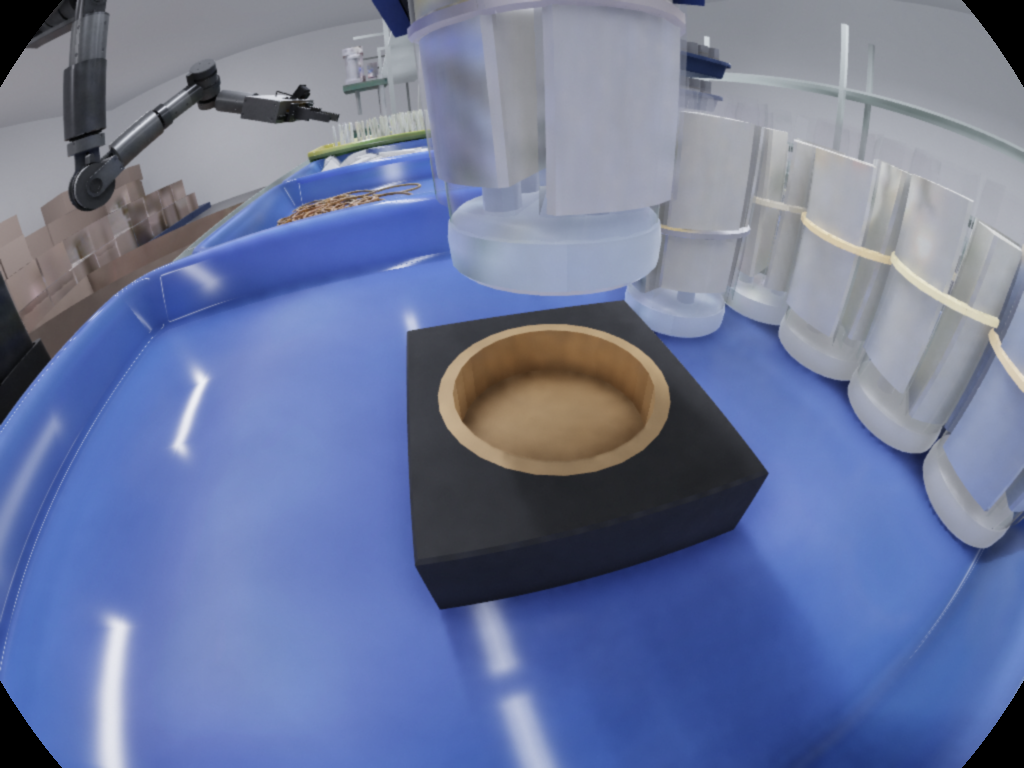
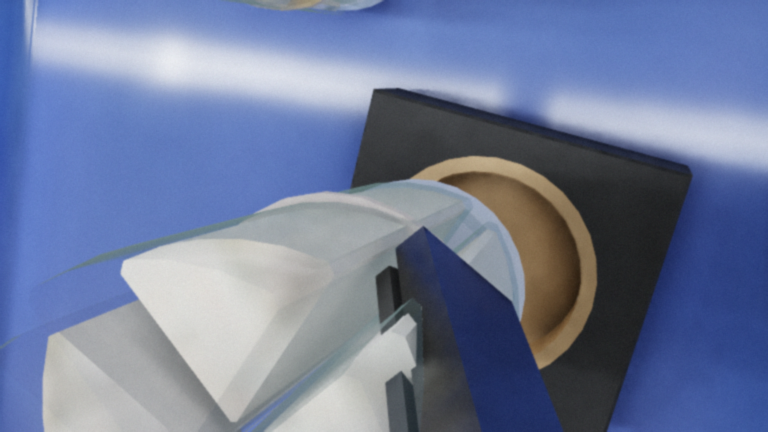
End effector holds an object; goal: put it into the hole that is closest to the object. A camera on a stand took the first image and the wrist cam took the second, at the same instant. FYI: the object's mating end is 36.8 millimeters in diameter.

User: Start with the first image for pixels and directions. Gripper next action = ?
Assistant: Move the object 6.2 mm toward the camera. Then slide it straight in.
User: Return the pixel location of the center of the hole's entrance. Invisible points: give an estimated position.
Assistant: [554, 383]
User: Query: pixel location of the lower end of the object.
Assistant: [554, 254]
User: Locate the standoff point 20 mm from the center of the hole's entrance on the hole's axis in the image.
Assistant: [555, 291]
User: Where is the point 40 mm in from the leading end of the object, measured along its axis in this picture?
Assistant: [547, 26]
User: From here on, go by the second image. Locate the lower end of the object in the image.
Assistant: [420, 282]
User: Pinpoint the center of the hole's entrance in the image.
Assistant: [478, 271]
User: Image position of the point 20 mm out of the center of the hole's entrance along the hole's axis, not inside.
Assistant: [456, 296]
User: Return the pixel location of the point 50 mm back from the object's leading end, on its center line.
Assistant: [302, 384]
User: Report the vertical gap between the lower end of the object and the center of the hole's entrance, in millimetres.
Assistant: 24.3 mm
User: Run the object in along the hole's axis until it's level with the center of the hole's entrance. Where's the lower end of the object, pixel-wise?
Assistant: [451, 254]
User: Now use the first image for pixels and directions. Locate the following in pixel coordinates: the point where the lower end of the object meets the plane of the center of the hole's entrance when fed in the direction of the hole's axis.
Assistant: [553, 364]
